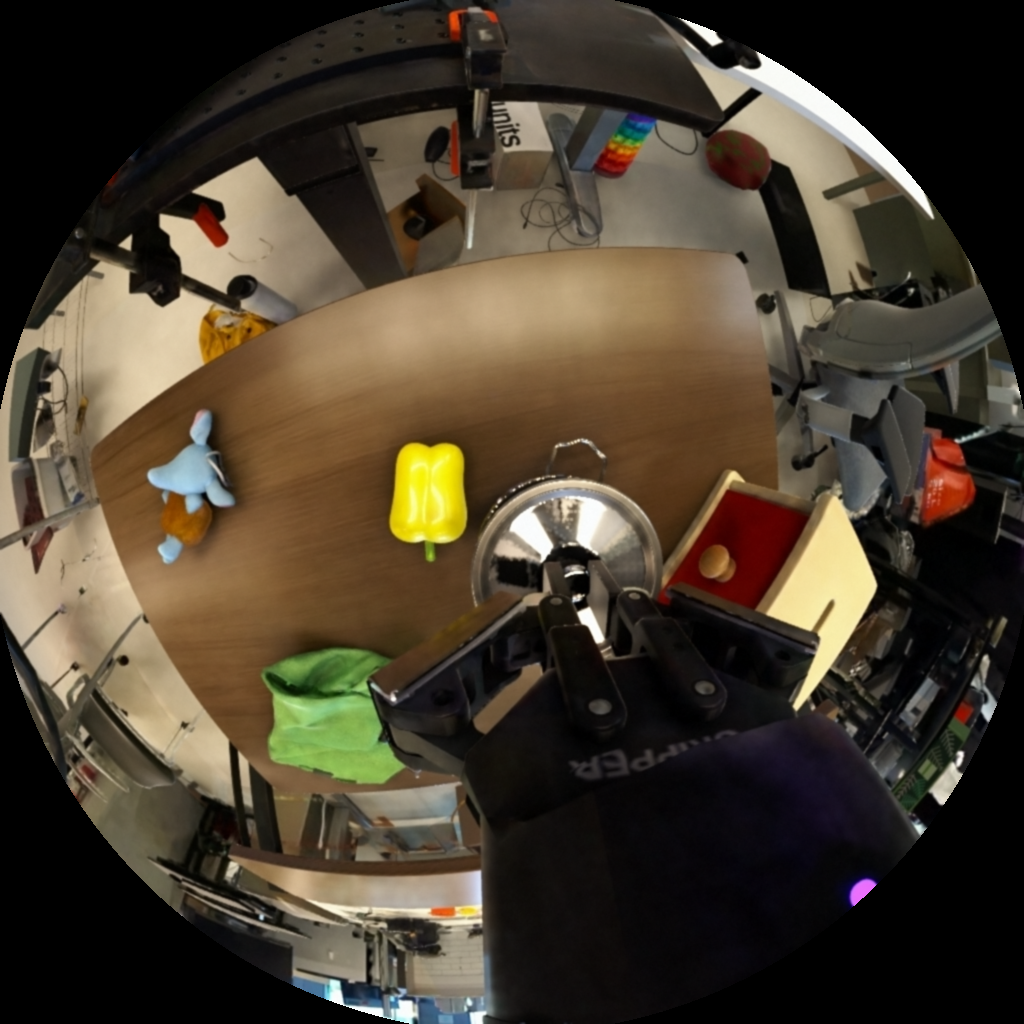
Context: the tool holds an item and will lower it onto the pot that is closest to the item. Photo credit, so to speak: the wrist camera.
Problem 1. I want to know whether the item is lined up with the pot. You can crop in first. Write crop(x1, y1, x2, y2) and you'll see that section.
crop(320, 340, 680, 700)
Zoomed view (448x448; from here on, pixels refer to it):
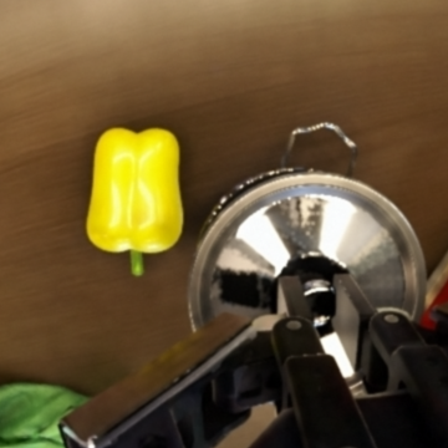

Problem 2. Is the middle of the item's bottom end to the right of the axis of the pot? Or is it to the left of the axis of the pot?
left

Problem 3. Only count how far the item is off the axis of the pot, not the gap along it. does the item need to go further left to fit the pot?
no

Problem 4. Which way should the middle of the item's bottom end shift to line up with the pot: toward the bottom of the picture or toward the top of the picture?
down

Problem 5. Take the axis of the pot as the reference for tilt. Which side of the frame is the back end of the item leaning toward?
Left

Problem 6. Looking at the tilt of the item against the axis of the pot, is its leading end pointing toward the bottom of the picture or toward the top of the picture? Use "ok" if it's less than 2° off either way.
down

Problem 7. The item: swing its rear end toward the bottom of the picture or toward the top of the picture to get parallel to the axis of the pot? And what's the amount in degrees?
down, 11°
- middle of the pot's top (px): (294, 267)
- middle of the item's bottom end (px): (311, 295)
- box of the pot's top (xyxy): [192, 167, 385, 353]
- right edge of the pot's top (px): (385, 261)
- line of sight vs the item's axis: 18°
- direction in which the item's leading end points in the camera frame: [-0.02, -0.07, 1.00]
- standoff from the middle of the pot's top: 44 mm
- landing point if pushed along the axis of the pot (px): (285, 257)
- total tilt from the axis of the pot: 13°
